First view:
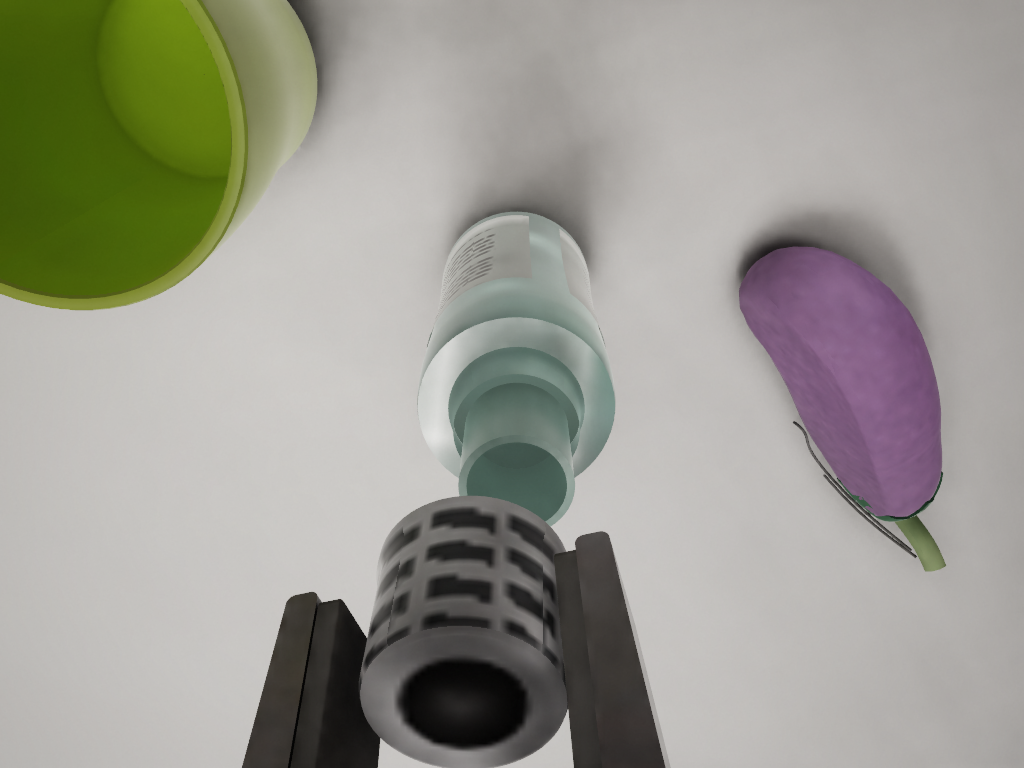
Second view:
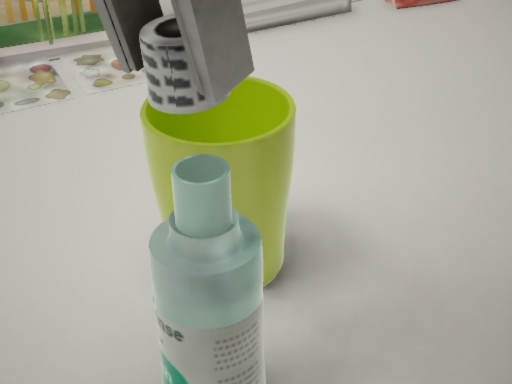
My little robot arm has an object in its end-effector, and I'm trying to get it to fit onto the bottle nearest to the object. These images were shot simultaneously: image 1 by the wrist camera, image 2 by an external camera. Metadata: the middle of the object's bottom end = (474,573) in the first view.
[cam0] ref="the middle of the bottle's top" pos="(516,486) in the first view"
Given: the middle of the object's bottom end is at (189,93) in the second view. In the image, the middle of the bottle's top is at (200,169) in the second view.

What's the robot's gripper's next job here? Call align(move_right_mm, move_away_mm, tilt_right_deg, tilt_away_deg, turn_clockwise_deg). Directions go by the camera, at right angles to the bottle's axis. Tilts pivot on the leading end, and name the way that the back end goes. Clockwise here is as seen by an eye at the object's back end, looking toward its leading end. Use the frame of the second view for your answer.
align(1.9, -6.0, 5, 2, 0)
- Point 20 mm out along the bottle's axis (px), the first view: (517,556)
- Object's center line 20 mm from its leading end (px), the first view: (465,684)
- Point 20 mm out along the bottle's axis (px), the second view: (197,116)
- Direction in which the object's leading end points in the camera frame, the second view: [0.10, 0.81, 0.57]
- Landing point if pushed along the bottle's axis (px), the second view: (194,160)
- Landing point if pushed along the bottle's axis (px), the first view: (480,481)
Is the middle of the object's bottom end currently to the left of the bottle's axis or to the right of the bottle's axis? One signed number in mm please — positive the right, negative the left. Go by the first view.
-6.2
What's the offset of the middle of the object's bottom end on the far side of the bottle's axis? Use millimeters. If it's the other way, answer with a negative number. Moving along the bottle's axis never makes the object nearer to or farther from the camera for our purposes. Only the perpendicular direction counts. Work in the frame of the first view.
-1.0
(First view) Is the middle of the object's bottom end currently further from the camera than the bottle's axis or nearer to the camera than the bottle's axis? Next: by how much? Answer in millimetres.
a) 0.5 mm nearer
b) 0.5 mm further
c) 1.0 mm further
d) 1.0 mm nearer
d
